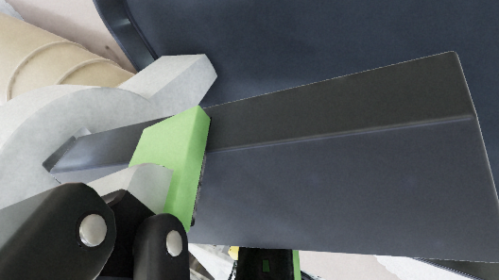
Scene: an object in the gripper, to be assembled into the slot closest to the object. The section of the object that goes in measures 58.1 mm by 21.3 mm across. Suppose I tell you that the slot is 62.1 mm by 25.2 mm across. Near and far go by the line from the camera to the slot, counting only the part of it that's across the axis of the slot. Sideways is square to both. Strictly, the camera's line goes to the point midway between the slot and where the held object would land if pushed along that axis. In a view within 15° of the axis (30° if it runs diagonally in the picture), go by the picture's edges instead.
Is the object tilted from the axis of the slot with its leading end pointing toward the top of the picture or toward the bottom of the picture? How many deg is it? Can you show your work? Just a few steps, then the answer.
Leading end at (108, 190)
50 mm back along its center line: (182, 185)
If it were straight, that would be at (174, 220)
The difference has a component of 35.5 px toward the top of the picture
At about 2.73 px/mm, that's 35.5 / 2.73 = 13.0 mm
Its rear end leans asin(13.0 / 50) = 15° that way, so its leading end points toward the bottom of the picture
=> down, 15°
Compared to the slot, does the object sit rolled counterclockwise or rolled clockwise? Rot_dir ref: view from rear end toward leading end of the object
counterclockwise
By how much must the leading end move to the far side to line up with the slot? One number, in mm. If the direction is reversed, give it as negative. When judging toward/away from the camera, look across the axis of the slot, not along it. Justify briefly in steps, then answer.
Leading end at (108, 190), slot at (102, 185)
Gap along the axis ≈ 11.2 mm
Pushed straight in, it lands at (97, 185)
Its miss has a component of 4.4 px to the near side
Scale that way ≈ 1.7 px/mm
Offset = 4.4 / 1.7 = 2.6 mm
=> 2.6
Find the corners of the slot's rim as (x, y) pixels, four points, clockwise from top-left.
(39, 165), (83, 125), (150, 200), (119, 239)
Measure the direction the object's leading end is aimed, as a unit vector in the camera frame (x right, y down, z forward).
[-0.82, 0.23, 0.53]
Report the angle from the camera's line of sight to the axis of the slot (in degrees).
32°
